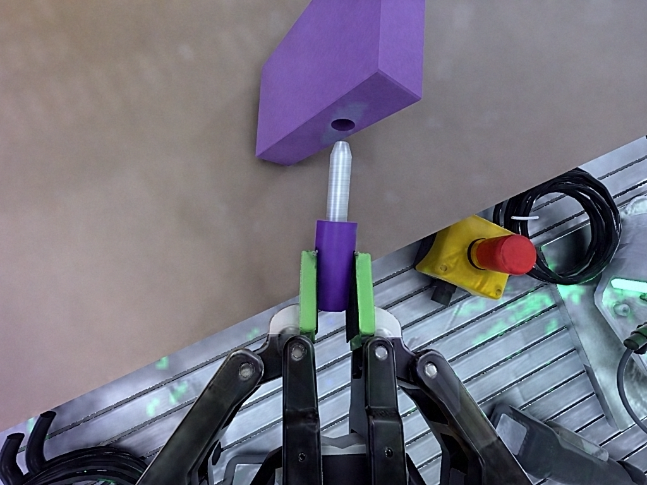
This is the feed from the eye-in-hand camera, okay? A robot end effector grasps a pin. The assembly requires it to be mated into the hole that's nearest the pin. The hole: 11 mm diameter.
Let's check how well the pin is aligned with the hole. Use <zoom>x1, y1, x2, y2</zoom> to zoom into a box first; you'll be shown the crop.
<zoom>260, 110, 390, 240</zoom>
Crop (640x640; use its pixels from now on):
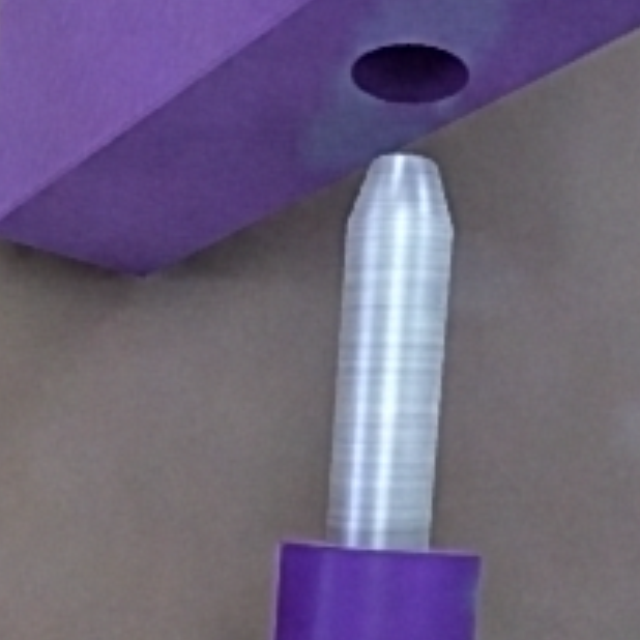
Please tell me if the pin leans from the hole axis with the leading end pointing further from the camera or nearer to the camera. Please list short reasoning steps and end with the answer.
If it were straight, the pin would be seen about 66° from end-on
It's seen about 76° from end-on
Its tail end leans 76 - 66 = 10° further from the camera, so its leading end points nearer to the camera
=> Nearer
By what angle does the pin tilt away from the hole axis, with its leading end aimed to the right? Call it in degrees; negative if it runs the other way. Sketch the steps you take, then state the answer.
Leading end at (404, 161)
30 mm back along its center line: (381, 482)
If it were straight, that would be at (387, 476)
The difference has a component of 5.9 px to the left
At about 10.55 px/mm, that's 5.9 / 10.55 = 0.6 mm
Its tail end leans asin(0.6 / 30) = 1° that way, so its leading end points to the right
=> 1
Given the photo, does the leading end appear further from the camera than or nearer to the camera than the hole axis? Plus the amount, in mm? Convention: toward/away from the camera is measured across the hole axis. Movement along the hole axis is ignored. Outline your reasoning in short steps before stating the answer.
Leading end at (404, 161), hole at (409, 75)
Gap along the axis ≈ 7.1 mm
Pushed straight in, it lands at (408, 88)
Its miss has a component of 13.2 px further from the camera
Scale that way ≈ 5.33 px/mm
Offset = 13.2 / 5.33 = 2.5 mm
=> 2.5 mm further
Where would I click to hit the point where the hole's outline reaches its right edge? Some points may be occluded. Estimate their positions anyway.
(469, 77)
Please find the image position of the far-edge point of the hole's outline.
(408, 103)
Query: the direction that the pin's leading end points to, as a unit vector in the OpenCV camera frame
[0.07, -0.99, -0.11]
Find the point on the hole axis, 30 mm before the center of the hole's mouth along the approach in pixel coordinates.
(392, 393)
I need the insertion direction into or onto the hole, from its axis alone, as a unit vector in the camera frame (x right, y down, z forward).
[0.06, -1.00, 0.06]
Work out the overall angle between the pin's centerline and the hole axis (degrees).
10
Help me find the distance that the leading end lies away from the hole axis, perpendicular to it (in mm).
2.5
